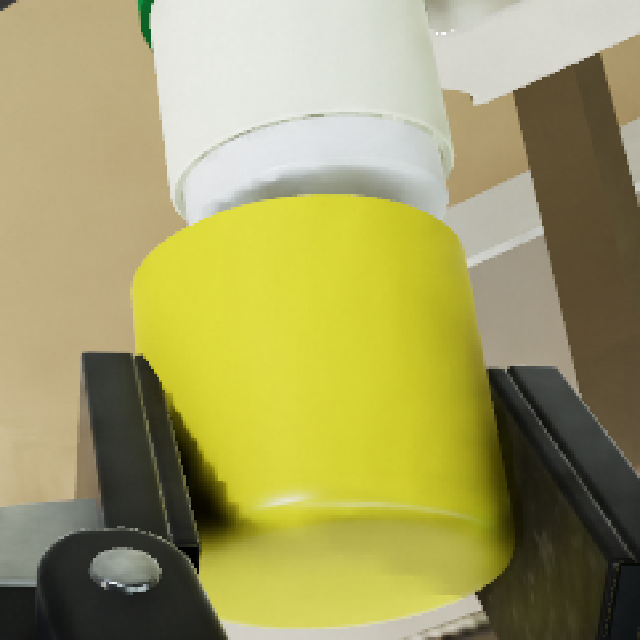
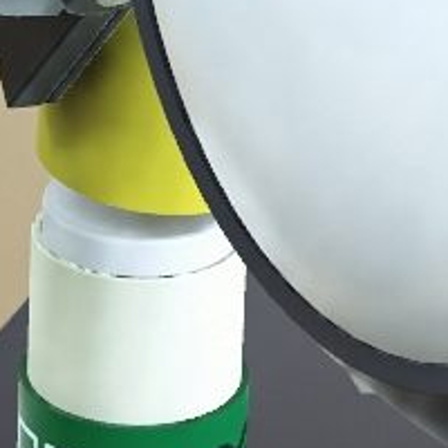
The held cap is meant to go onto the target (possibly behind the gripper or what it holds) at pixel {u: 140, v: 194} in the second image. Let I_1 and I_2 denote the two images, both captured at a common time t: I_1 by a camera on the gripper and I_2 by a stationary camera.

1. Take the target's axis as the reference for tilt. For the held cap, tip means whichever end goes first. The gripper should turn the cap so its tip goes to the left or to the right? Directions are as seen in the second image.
So the tip goes to the right.
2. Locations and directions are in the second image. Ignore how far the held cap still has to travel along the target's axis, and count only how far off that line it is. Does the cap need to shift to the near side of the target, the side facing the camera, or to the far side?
near
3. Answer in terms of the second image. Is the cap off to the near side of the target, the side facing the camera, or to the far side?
far
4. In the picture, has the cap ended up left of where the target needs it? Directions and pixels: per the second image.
No
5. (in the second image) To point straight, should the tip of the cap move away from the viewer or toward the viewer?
toward
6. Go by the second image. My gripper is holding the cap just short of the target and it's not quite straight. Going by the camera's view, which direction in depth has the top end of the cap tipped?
Toward the camera
